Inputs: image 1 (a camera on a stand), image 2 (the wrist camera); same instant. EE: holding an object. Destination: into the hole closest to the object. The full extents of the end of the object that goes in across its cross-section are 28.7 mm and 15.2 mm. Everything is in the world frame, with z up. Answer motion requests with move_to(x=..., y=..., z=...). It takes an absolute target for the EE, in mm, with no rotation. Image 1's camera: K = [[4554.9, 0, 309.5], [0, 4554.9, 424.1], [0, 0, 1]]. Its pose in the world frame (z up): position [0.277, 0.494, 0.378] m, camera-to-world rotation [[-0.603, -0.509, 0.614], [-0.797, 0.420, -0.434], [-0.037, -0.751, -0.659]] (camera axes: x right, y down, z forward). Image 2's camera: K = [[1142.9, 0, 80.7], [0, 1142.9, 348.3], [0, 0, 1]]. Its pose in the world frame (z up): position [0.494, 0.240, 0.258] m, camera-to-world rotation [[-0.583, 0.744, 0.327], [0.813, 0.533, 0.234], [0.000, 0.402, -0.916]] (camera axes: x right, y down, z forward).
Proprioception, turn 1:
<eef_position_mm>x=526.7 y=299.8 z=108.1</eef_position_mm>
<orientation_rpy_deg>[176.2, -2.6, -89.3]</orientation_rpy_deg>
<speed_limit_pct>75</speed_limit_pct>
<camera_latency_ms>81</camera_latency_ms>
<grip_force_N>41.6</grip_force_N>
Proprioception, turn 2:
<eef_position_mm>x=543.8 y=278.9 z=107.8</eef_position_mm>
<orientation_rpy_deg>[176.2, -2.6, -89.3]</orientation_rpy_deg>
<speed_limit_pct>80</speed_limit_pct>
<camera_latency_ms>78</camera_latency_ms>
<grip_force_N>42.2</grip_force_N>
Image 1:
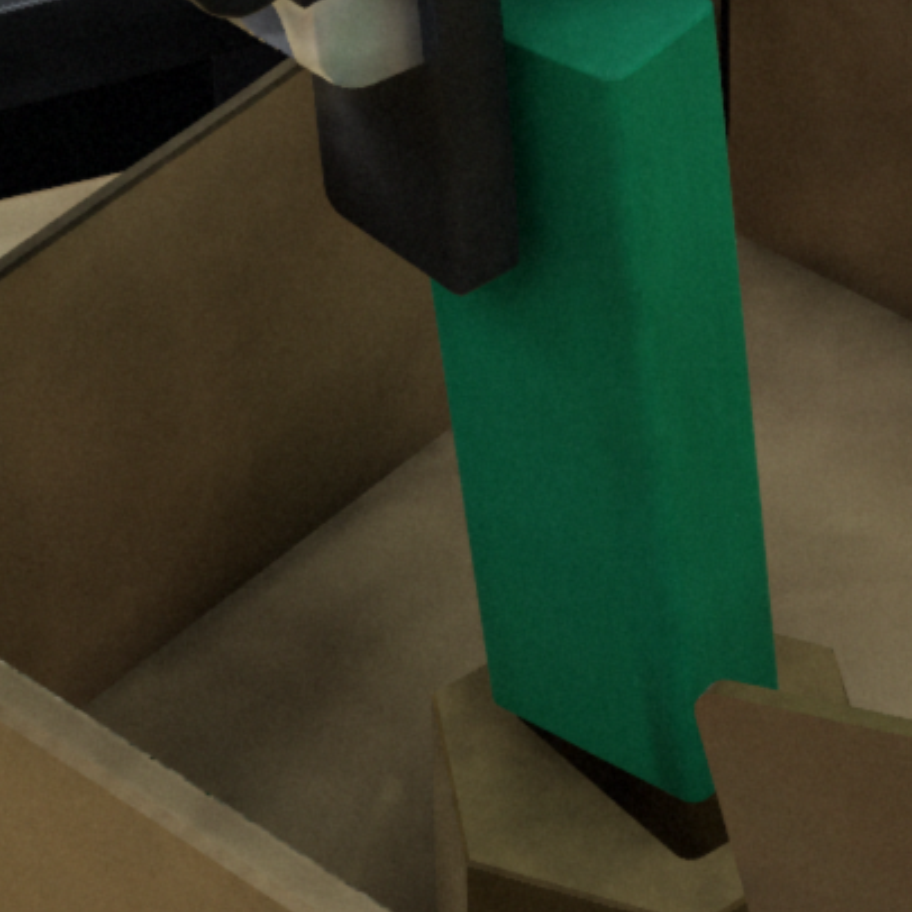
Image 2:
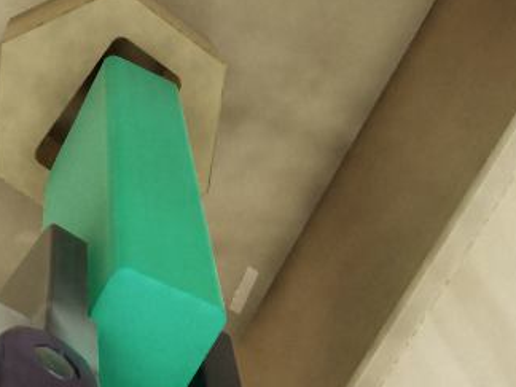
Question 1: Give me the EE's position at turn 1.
x=526.7 y=299.8 z=108.1
